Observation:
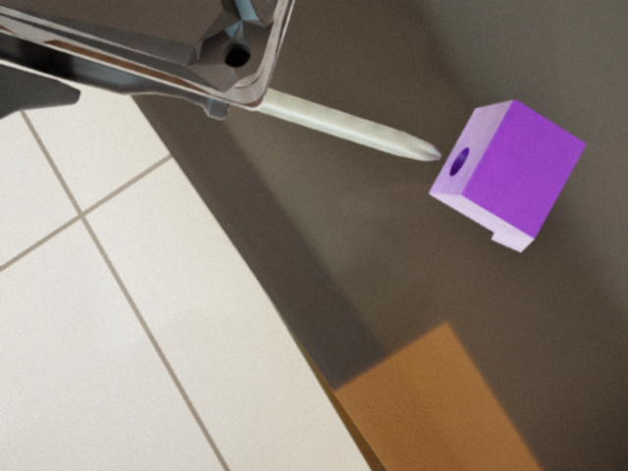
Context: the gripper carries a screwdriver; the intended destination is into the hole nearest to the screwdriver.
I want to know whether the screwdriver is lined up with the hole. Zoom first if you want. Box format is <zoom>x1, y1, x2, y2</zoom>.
<zoom>320, 20, 520, 220</zoom>
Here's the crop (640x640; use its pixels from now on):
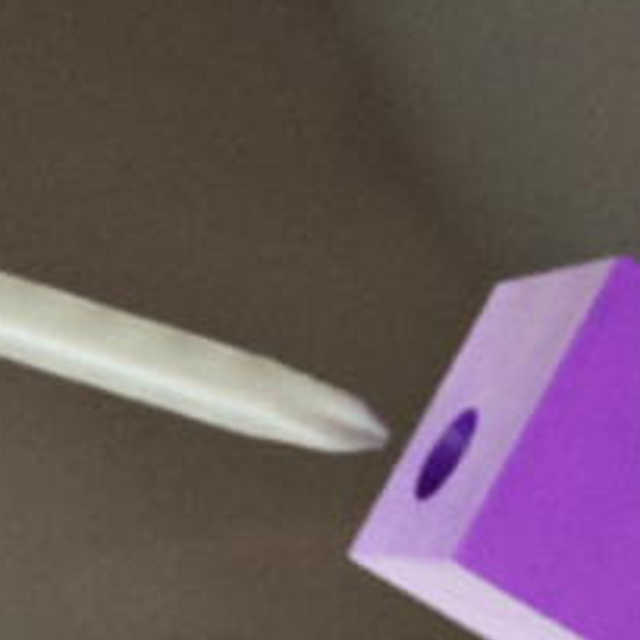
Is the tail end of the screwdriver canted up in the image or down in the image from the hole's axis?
down
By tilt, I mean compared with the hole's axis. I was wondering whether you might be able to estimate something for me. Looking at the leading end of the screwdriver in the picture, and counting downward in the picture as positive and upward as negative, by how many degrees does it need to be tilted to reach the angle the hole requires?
+13°
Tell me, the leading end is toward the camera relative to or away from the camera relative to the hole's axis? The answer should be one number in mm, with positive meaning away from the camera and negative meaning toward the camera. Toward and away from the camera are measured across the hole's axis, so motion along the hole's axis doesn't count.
9
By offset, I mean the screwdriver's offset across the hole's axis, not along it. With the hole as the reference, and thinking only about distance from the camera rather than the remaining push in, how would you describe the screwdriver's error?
Further from the camera than the target
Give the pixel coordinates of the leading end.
[385, 438]
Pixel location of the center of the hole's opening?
[446, 454]
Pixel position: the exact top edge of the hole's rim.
[474, 408]
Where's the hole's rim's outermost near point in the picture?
[459, 462]
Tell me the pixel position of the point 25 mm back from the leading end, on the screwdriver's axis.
[75, 338]
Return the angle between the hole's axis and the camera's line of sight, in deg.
74°
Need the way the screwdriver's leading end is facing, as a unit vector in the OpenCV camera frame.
[0.95, 0.28, 0.16]
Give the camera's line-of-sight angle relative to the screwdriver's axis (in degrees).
74°
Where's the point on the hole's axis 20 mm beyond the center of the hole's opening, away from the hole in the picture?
[214, 315]
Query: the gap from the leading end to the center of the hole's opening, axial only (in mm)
2 mm
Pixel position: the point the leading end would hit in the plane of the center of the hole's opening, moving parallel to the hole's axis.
[409, 452]
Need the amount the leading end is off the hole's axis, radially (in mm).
9 mm
